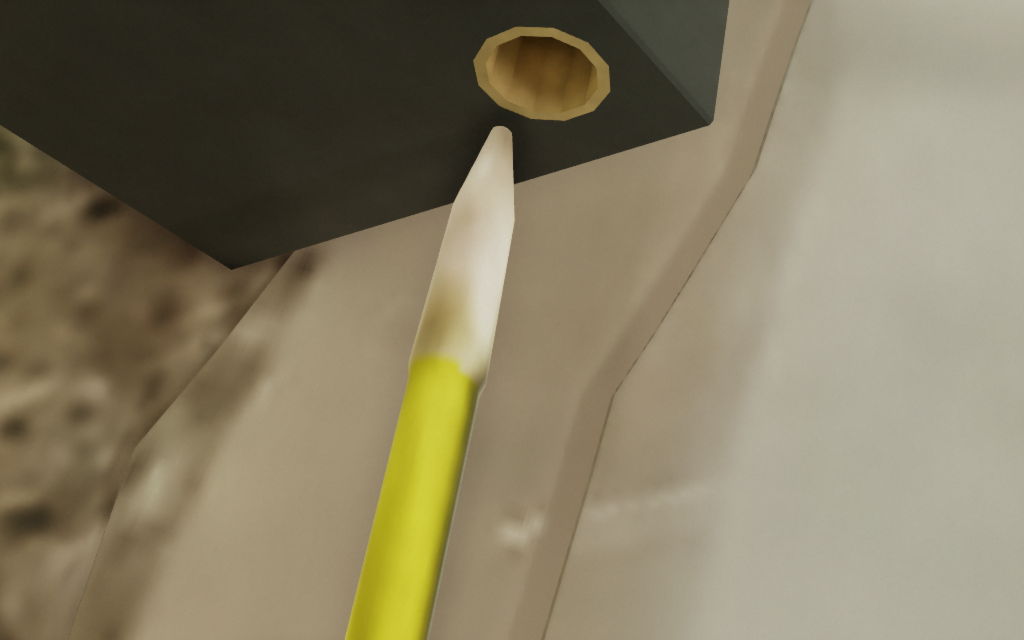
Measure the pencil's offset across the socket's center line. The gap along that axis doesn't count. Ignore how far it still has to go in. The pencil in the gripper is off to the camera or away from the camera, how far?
Away from the camera, 7.8 mm.
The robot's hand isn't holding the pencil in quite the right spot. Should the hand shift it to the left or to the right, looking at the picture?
It should shift it to the right.
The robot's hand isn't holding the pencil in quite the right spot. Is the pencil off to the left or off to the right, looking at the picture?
It's off to the left.
